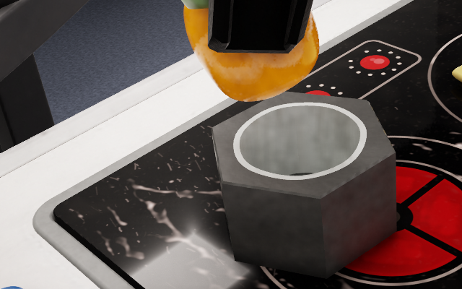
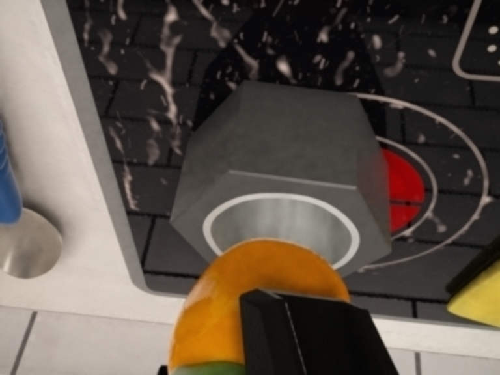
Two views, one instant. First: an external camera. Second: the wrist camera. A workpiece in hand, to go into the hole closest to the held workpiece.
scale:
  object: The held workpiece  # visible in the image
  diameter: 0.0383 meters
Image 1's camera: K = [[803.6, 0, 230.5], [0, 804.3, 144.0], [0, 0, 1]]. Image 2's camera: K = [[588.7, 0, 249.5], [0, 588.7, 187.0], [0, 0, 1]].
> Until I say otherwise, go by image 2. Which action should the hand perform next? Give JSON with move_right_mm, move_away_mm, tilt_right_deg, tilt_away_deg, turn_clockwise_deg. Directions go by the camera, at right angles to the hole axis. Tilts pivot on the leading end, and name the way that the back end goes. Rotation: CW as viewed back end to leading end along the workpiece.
{"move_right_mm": -1.8, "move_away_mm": 11.2, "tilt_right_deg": 11, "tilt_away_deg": 11, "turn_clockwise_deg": 0}

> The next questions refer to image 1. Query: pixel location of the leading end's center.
(273, 76)

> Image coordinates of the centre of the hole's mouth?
(298, 138)

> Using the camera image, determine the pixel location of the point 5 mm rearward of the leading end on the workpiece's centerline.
(267, 63)

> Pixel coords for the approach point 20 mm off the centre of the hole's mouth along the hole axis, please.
(293, 85)

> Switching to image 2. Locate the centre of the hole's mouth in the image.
(280, 239)

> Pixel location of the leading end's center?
(283, 278)

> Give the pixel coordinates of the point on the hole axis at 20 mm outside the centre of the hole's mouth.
(274, 304)

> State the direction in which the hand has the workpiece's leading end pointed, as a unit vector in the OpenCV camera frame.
[0.30, -0.63, 0.72]

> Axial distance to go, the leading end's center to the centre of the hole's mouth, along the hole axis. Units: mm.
18.3 mm

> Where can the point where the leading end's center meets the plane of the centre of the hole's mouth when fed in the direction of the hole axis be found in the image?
(288, 216)

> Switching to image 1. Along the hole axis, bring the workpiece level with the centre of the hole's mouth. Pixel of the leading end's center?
(278, 123)
